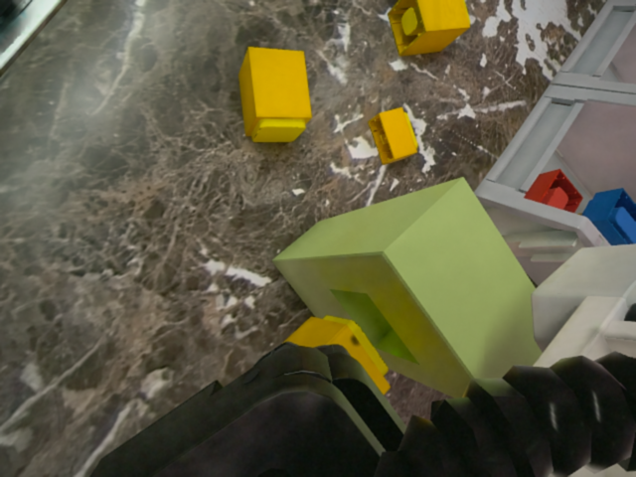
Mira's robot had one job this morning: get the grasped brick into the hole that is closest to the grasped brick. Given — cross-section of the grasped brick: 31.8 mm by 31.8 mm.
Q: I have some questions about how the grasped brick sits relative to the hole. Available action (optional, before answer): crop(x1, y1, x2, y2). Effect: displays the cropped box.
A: crop(290, 230, 470, 410)
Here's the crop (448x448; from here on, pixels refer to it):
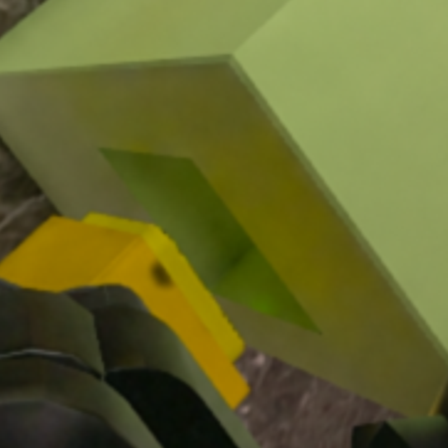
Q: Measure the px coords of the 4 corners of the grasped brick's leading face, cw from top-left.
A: x=85, y=209, x=163, y=225, x=252, y=353, x=165, y=321
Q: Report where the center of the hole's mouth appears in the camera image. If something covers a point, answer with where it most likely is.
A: x=200, y=233
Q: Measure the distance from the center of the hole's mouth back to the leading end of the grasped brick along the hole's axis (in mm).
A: 9.9 mm
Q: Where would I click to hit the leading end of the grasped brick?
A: x=164, y=277
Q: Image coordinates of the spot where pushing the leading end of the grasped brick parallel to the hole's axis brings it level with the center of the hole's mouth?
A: x=203, y=237
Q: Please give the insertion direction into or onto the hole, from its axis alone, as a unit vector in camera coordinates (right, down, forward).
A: [0.72, -0.61, 0.33]
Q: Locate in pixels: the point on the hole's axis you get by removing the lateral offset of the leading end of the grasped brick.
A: x=161, y=273
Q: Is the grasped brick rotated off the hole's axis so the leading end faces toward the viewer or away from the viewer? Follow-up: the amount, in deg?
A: Away, 4 degrees
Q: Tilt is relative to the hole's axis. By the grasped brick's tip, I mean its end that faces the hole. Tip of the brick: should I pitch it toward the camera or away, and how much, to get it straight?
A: Toward, 4°
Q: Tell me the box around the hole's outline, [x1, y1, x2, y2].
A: [96, 147, 323, 335]
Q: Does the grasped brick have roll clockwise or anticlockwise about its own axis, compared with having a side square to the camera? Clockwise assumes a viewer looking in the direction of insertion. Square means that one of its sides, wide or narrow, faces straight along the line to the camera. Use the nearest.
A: Clockwise
